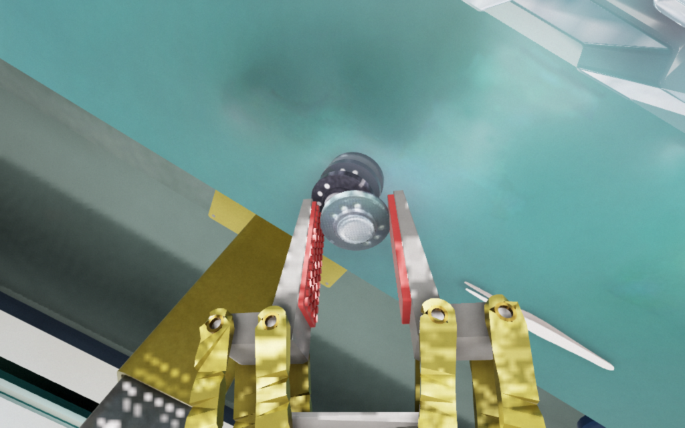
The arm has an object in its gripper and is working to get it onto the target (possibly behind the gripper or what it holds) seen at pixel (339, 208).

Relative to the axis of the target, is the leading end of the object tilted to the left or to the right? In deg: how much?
Left, 11 degrees
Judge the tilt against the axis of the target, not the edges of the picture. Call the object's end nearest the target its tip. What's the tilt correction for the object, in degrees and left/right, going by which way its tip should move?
11° right
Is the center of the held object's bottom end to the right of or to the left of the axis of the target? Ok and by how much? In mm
Right, 10 mm
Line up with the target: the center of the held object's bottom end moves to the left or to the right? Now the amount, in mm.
Left, 10 mm
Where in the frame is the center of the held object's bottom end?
(355,219)
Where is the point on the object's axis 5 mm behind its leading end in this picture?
(355,225)
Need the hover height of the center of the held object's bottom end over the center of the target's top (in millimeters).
4 mm
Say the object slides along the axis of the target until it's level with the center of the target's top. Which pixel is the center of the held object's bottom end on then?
(356,214)
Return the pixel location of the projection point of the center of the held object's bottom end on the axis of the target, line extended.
(337,212)
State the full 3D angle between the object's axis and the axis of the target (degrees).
11 degrees
